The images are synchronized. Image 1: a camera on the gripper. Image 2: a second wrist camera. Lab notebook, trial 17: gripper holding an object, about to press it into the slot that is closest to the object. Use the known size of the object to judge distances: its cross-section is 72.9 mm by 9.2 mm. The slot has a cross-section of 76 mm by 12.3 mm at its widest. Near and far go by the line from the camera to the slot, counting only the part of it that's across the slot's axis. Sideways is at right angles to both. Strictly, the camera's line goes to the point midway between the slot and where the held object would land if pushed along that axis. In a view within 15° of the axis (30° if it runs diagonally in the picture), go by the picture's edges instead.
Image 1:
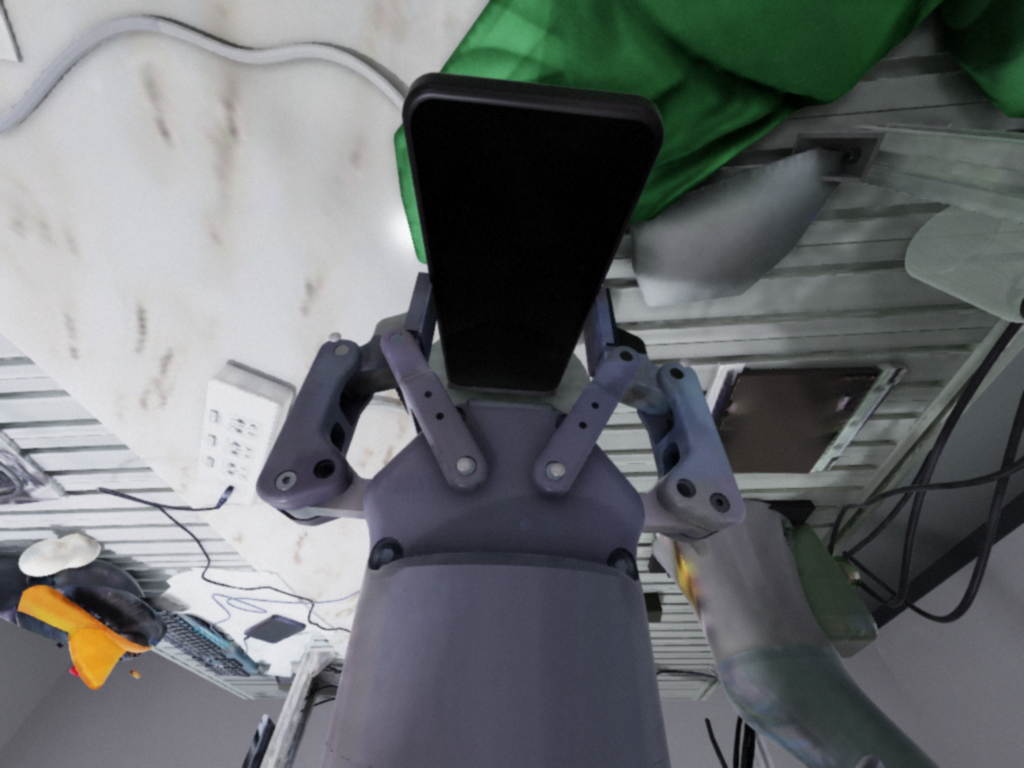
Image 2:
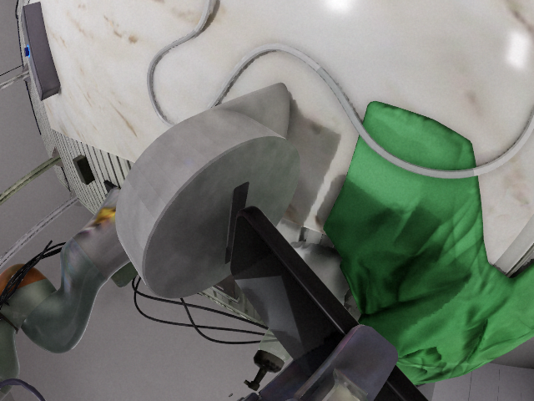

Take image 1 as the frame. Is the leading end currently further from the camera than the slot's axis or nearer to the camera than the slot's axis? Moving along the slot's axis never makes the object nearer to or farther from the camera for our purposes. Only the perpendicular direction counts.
Nearer
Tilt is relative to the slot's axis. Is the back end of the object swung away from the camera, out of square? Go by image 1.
No
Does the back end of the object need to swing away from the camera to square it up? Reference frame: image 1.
Yes
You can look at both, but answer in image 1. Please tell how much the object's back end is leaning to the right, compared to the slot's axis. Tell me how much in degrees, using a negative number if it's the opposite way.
+1
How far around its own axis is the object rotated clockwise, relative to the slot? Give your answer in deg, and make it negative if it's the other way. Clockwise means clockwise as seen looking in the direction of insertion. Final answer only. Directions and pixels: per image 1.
-1
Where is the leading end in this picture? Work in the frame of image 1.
[502, 384]
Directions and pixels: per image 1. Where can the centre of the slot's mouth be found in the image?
[502, 385]
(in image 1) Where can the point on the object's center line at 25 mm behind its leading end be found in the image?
[504, 366]
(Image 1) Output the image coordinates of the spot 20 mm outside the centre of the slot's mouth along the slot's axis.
[504, 367]
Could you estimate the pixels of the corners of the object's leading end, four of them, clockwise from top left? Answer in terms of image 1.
[456, 375], [549, 381], [549, 393], [454, 387]
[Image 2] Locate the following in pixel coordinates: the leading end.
[237, 241]
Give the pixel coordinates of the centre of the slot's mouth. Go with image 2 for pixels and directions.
[234, 230]
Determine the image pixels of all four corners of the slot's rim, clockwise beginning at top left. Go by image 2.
[232, 189], [249, 180], [236, 256], [224, 265]
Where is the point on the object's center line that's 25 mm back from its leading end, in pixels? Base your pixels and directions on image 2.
[260, 273]
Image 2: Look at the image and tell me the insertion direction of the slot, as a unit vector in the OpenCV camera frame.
[-0.71, -0.58, 0.40]
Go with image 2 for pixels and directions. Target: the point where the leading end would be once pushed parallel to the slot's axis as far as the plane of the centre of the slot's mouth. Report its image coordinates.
[229, 233]
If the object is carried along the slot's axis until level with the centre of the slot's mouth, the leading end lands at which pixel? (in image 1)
[501, 391]
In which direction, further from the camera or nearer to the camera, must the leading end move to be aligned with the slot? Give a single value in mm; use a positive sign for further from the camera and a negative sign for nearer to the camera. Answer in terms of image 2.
+2
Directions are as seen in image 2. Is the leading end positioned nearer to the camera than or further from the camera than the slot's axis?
Nearer
